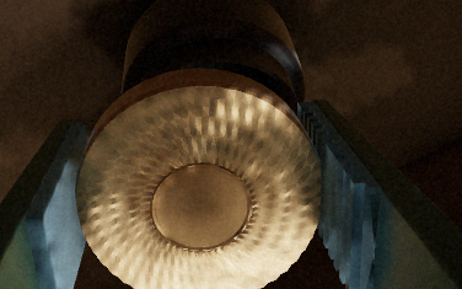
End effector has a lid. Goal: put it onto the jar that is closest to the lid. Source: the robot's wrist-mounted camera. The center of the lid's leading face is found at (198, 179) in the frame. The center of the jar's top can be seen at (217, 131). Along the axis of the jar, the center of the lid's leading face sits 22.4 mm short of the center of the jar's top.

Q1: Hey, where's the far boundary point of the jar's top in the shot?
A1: (221, 190)
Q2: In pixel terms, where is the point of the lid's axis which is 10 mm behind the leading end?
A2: (200, 200)
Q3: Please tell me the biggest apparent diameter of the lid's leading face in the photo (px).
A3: 230 px
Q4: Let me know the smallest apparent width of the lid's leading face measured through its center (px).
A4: 205 px
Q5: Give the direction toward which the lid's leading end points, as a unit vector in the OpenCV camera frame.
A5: [-0.03, -0.37, 0.93]
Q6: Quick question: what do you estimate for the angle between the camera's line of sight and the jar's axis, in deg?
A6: 39 degrees
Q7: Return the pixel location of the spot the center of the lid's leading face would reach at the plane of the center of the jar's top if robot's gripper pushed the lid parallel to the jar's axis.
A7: (194, 121)
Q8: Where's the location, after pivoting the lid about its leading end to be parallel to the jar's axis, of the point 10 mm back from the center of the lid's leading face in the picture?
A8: (200, 210)
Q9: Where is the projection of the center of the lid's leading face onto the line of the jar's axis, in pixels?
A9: (224, 189)
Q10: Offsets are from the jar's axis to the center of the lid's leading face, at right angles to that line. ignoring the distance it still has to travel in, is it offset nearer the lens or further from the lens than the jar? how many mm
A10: nearer the lens, 4.2 mm
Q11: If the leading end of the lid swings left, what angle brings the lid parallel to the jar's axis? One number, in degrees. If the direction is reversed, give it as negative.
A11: -1
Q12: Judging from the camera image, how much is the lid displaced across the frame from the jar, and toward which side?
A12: 6.0 mm toward the left
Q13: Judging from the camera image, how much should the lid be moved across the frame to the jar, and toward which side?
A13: 6.0 mm toward the right
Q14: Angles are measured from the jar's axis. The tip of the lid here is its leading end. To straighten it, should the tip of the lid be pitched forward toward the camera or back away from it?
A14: The tip should be pitched forward toward the camera.
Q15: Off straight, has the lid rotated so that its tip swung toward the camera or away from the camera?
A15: Away from the camera
